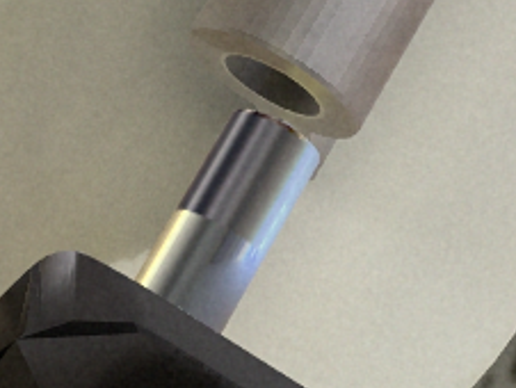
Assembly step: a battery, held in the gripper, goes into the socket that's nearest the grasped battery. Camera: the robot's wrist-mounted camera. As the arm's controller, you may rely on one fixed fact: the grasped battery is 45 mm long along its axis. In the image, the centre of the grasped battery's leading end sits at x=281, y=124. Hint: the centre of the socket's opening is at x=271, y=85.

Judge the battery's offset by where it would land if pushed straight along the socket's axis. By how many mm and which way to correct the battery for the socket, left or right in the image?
3 mm left
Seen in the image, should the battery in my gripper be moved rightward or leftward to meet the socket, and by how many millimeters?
Leftward, 3 mm
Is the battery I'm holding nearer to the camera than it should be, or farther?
It's nearer than it should be.
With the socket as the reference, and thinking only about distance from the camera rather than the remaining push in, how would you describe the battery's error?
Closer to the camera than the target
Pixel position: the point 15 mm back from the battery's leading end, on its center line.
x=206, y=253
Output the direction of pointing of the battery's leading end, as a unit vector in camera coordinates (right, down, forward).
[0.47, -0.83, 0.31]
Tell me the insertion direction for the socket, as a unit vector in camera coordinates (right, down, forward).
[0.48, -0.82, 0.30]
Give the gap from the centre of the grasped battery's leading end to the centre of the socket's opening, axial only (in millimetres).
5 mm
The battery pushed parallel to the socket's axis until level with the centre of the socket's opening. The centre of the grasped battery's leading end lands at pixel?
x=308, y=79
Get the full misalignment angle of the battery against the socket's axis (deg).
0.9°
